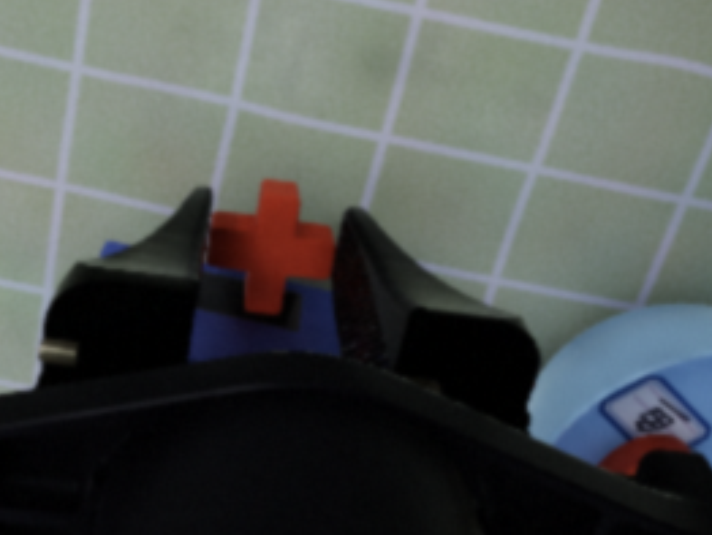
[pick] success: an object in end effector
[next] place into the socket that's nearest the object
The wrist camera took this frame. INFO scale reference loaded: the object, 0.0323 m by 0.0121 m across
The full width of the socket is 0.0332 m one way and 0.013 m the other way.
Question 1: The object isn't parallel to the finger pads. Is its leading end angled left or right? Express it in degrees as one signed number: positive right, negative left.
0

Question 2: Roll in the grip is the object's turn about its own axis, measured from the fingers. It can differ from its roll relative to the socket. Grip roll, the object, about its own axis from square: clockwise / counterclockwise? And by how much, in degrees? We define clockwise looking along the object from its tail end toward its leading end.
Clockwise, 1 degree

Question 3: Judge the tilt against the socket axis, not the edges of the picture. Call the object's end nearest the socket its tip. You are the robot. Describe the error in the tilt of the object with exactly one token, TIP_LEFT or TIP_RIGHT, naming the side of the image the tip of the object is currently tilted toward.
TIP_RIGHT

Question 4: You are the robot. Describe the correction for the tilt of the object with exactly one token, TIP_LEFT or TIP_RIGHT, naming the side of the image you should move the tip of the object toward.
TIP_LEFT

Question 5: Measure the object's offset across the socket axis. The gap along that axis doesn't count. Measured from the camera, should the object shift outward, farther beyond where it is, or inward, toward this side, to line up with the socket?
Outward

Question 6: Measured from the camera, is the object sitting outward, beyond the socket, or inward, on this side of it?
Inward

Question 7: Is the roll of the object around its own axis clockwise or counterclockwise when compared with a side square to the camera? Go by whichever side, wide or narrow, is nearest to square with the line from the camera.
Counterclockwise

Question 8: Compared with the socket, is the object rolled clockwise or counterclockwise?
Counterclockwise

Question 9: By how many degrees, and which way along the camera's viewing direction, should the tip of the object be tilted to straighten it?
19° away from the camera

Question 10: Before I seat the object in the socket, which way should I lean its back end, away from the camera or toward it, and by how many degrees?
Toward the camera, by 19 degrees.
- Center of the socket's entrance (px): (236,297)
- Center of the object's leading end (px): (261,303)
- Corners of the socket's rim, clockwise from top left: (181,267), (297,293), (294,329), (172,301)
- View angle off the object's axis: 62 degrees
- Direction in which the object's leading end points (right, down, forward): [-0.15, 0.95, 0.28]
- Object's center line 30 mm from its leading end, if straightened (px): (287,221)
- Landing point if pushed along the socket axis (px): (257,315)
